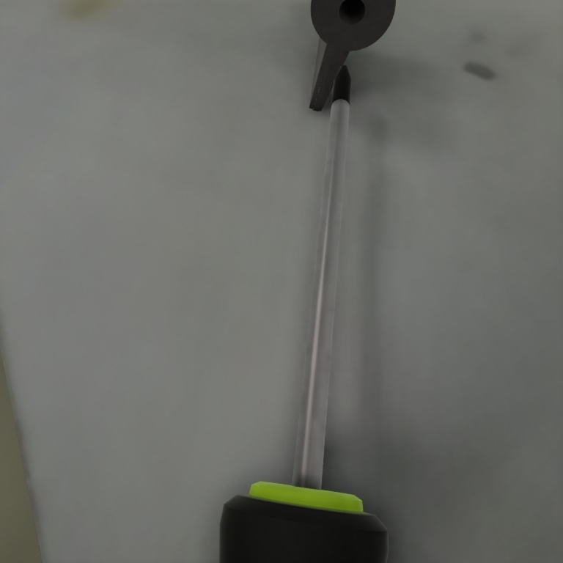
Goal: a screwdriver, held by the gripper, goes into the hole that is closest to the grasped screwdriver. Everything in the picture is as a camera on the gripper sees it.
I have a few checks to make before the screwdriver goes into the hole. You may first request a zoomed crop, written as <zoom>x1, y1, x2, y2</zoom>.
<zoom>220, 0, 430, 210</zoom>
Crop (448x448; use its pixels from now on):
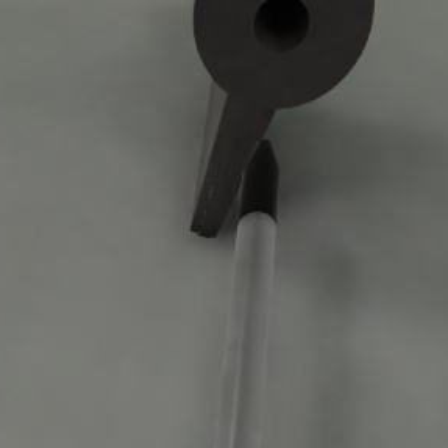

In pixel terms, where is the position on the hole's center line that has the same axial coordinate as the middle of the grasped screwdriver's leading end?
(275, 86)

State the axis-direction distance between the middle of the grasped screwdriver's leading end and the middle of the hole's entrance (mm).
11.9

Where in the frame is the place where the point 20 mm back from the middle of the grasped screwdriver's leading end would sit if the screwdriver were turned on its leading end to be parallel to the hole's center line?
(252, 261)

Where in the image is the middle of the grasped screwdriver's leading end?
(264, 143)

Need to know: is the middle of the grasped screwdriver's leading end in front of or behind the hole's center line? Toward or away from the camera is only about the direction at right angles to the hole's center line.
behind

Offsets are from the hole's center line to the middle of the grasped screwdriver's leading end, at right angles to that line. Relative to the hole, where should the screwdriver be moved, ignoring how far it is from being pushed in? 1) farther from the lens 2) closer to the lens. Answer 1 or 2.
2

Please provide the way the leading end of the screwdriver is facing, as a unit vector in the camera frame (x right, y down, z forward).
[0.13, -0.89, 0.44]

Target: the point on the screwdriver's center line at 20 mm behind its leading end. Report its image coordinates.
(253, 259)

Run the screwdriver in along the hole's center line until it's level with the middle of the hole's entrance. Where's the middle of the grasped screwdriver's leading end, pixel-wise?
(270, 82)

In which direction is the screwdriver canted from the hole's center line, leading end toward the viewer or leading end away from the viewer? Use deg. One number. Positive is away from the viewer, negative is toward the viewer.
1

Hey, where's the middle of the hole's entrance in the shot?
(281, 24)

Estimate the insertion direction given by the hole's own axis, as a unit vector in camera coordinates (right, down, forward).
[0.13, -0.89, 0.43]
